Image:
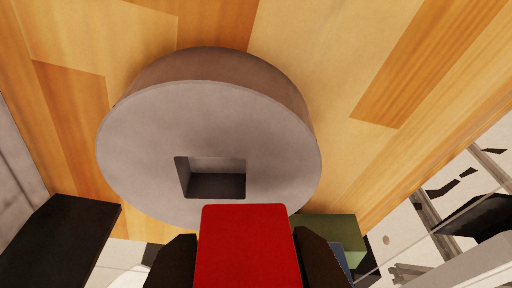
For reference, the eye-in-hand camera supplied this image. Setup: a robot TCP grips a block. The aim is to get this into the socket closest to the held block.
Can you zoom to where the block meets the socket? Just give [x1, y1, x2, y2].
[160, 68, 380, 288]
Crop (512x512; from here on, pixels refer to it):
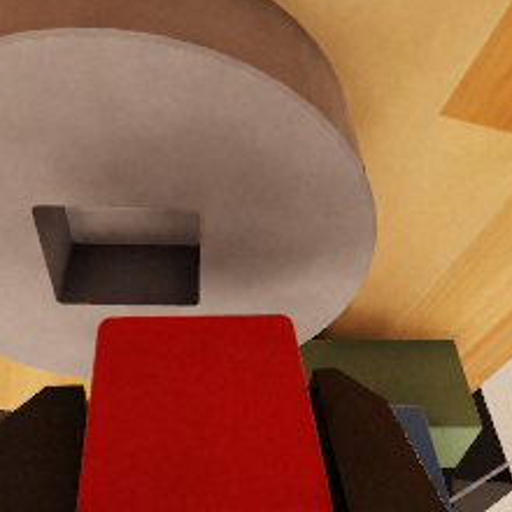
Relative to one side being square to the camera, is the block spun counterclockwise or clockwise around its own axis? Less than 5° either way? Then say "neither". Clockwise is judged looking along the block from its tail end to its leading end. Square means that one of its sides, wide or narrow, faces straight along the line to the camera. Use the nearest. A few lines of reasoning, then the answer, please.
Across its leading end, its midline runs from (105, 366) to (280, 362)
Square to the camera, that would run from (105, 368) to (280, 359)
So it's rolled about 3° clockwise
Final answer: neither
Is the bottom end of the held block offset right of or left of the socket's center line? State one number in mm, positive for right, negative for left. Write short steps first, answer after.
Leading end at (194, 364), socket at (122, 260)
Gap along the axis ≈ 22.9 mm
Pushed straight in, it lands at (198, 258)
Its miss has a component of 75.1 px right
Scale that way ≈ 5.05 px/mm
Offset = 75.1 / 5.05 = 14.9 mm
Final answer: 14.9
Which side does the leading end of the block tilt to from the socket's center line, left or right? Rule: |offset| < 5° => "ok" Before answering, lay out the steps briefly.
Leading end at (194, 364)
20 mm back along its center line: (198, 491)
If it were straight, that would be at (189, 492)
The difference has a component of 8.3 px right
At about 7.01 px/mm, that's 8.3 / 7.01 = 1.2 mm
Its tail end leans asin(1.2 / 20) = 3° that way, so its leading end points left
Final answer: ok
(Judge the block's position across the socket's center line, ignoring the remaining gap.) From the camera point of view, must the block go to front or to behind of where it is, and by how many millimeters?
To behind, 2.5 mm
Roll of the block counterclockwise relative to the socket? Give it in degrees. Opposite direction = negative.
-2
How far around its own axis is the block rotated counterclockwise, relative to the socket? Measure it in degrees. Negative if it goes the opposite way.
-2
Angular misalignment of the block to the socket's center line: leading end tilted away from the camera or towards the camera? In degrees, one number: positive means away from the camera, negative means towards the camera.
2
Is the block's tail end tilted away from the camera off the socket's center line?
No
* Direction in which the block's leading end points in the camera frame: [-0.07, -0.65, 0.76]
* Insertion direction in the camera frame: [0.00, -0.67, 0.74]
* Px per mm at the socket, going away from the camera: 3.2
